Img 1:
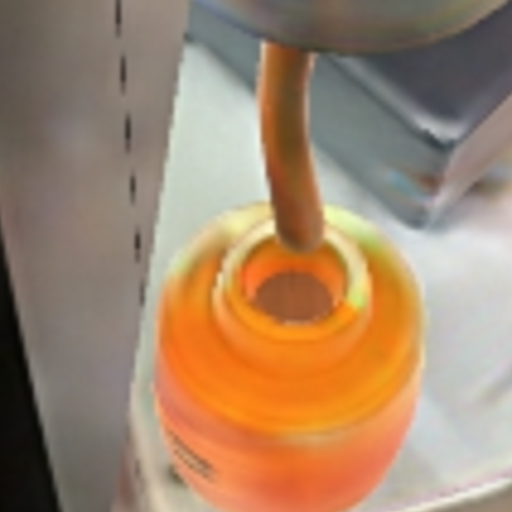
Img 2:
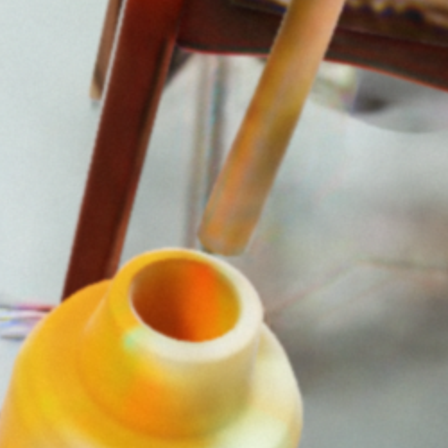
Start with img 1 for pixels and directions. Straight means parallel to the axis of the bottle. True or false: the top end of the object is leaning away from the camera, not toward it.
True
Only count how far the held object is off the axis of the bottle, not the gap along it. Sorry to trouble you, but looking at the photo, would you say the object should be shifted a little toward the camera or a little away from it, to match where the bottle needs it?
toward
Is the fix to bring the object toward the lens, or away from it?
Toward the lens, 2 mm.
